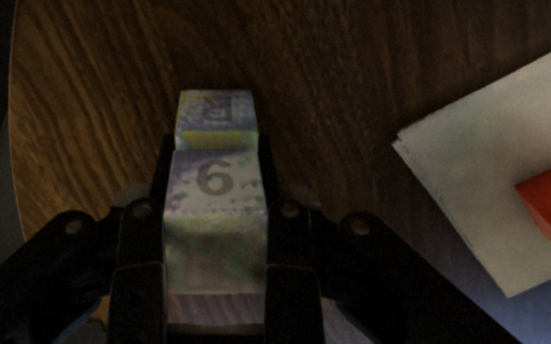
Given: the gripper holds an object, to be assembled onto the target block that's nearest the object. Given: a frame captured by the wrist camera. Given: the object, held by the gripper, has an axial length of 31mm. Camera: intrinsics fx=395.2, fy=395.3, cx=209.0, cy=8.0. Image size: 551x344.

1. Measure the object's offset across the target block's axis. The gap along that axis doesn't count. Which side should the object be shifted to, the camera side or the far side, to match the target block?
The camera side, 6.0 mm.

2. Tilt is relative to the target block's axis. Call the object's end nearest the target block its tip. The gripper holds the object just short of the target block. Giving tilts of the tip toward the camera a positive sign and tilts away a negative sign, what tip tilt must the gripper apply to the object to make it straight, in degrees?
+4°
